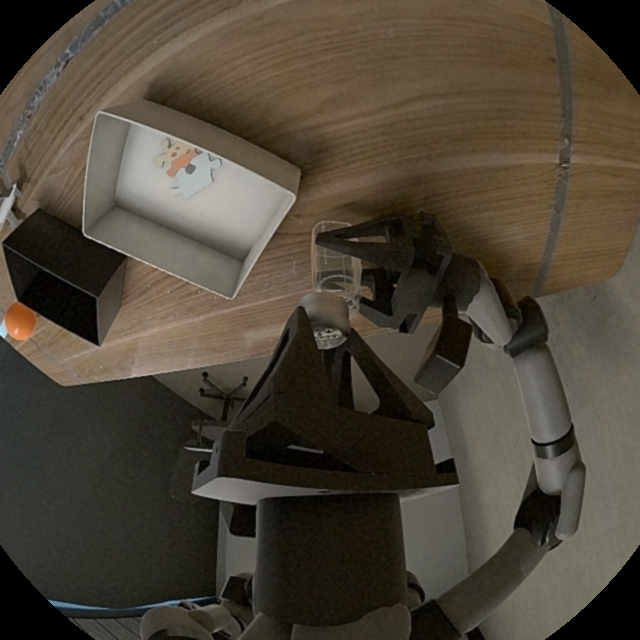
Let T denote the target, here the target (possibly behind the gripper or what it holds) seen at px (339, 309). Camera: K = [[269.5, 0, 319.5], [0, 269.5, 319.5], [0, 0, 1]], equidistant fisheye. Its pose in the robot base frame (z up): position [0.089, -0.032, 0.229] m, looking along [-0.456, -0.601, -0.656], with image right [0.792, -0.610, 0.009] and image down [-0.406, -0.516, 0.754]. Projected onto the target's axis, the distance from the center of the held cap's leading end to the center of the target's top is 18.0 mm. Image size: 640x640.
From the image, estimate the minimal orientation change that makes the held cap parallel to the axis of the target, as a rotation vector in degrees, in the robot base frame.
[-1, 4, 0]
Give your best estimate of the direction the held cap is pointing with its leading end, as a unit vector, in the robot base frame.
[0.07, 0.01, -1.00]
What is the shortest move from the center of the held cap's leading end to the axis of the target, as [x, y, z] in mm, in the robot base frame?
[-1.5, -22.3, 0.0]
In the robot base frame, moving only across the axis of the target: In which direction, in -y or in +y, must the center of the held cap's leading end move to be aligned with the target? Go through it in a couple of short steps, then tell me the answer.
Move right ≈ 11.1 mm, along [0.83, -0.56, 0.00]
Move away from the camera ≈ 19.4 mm, along [-0.56, -0.83, 0.00]
y: 11.1 × -0.56 + 19.4 × -0.83 = -22.3 mm
=> -y
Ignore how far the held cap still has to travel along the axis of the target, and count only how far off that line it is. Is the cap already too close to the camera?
Yes
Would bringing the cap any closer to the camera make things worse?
Yes
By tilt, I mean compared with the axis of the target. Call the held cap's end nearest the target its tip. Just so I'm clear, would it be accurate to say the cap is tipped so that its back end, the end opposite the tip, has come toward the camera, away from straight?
No
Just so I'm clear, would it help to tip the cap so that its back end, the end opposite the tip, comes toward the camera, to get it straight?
Yes
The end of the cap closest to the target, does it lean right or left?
It leans right.
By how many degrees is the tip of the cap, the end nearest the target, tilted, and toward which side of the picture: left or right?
3° to the right
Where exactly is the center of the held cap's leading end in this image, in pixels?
(322, 309)
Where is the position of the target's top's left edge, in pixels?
(318, 310)
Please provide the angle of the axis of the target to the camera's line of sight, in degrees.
47°
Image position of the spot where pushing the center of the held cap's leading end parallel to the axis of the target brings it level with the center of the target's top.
(322, 290)
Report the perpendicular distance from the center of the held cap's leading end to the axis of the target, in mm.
22.3 mm
